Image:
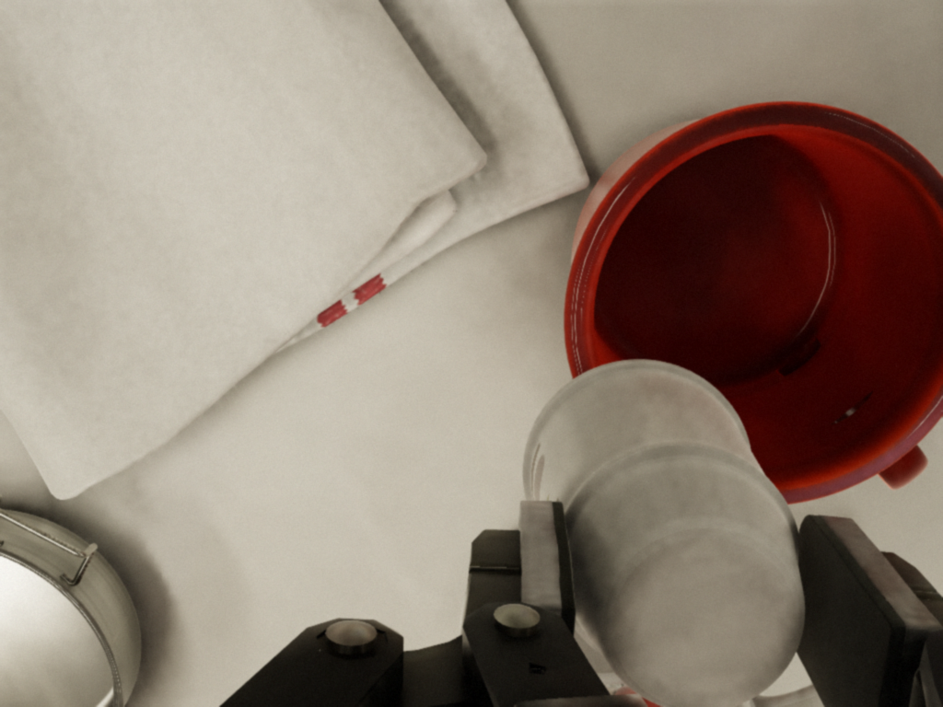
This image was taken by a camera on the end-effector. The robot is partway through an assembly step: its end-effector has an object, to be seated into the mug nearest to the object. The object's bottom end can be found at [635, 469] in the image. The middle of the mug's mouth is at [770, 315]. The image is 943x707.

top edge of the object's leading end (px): [639, 358]
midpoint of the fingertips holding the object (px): [674, 565]
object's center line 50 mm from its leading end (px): [678, 565]
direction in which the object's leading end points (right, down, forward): [0.02, -0.19, 0.98]
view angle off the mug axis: 19°
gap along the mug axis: 29 mm
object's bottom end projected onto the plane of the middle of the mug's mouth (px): [620, 424]
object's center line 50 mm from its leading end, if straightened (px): [675, 584]

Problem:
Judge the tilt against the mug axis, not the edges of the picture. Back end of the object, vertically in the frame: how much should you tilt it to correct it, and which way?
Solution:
4°, down

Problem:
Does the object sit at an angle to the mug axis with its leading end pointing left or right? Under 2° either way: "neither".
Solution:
neither

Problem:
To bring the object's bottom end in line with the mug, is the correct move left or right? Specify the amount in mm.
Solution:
right, 32 mm

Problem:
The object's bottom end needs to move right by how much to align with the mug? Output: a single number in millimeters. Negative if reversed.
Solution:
32

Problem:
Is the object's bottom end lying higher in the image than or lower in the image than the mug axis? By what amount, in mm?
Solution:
lower, 26 mm

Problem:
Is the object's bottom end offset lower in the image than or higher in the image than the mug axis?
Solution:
lower
